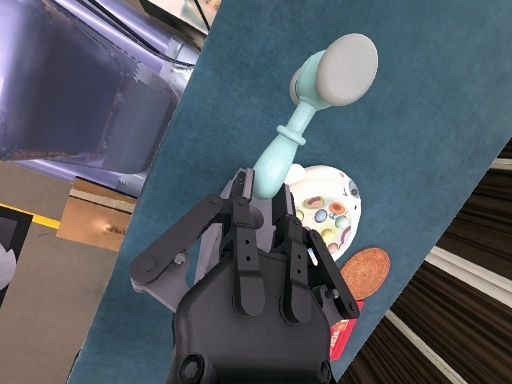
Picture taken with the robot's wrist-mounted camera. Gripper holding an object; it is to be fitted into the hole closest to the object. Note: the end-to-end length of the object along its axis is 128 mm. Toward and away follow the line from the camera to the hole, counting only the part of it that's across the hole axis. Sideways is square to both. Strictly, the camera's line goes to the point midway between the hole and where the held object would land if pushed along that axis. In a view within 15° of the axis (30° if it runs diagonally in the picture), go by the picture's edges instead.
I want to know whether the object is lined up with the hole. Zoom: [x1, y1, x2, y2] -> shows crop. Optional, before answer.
[180, 70, 360, 250]
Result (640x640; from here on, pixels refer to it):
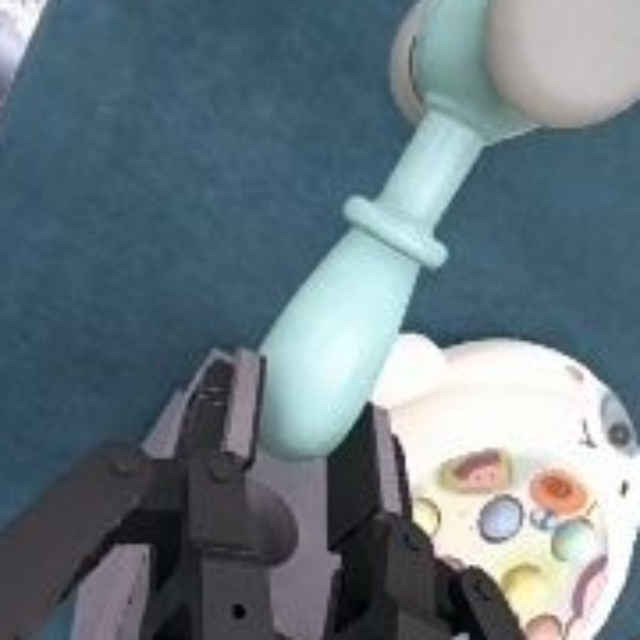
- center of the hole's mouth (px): (252, 519)
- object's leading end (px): (268, 453)
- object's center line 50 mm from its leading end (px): (361, 293)
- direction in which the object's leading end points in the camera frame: [-0.47, 0.81, 0.36]
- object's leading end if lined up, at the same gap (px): (307, 460)
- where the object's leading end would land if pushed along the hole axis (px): (216, 515)
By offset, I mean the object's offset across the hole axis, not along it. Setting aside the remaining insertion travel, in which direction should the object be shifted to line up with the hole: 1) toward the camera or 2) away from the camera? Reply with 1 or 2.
2
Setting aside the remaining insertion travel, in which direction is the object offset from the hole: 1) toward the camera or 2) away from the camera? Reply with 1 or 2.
1
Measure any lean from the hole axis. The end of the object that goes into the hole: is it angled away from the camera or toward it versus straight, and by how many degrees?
Toward the camera, 17°
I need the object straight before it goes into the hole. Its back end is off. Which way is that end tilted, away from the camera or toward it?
Away from the camera.
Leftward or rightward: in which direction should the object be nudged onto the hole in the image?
Rightward
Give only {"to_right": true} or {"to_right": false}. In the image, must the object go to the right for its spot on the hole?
{"to_right": true}
